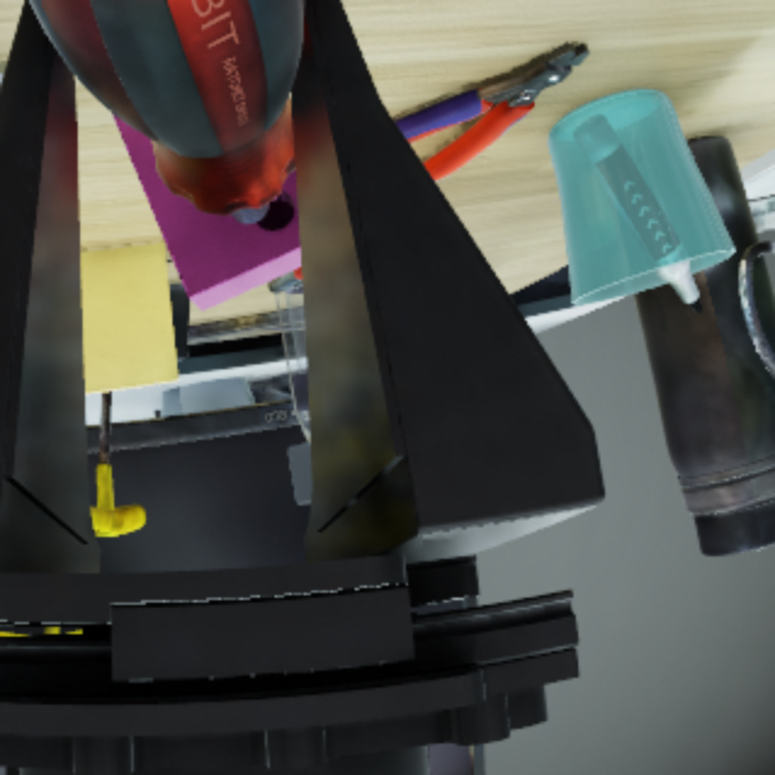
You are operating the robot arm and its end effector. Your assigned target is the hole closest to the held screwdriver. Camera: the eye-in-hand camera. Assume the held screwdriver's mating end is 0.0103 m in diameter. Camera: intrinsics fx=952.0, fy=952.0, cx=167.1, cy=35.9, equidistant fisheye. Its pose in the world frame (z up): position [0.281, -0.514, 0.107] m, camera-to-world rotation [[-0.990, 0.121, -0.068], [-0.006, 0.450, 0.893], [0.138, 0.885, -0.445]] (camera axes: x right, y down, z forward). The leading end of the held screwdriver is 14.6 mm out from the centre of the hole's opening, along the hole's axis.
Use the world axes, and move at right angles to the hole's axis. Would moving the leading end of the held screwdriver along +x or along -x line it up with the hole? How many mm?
-x, 5 mm
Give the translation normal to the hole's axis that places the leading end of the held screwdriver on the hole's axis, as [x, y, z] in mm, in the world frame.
[-4.9, -1.0, -1.3]
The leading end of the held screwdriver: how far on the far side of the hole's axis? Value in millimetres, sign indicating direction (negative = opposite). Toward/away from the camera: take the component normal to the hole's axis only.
0
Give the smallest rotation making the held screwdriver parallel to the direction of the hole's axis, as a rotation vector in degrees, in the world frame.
[2, 0, 2]
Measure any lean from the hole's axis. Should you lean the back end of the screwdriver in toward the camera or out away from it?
away
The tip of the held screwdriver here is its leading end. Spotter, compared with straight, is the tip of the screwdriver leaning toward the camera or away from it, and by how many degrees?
Away from the camera, 3°
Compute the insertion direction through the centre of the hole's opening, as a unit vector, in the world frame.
[-0.20, 0.98, 0.00]
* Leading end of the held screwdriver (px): (248, 203)
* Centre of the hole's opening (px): (273, 209)
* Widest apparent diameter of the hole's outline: 44 px
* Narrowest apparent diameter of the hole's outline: 42 px
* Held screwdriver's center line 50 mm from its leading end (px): (228, 145)
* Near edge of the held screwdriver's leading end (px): (255, 223)
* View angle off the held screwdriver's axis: 14 degrees
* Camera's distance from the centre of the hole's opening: 24.5 cm
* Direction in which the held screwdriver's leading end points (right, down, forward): [0.15, 0.39, 0.91]
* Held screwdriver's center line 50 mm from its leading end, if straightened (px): (218, 137)
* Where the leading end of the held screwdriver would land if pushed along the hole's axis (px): (254, 218)
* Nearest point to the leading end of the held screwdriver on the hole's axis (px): (267, 194)
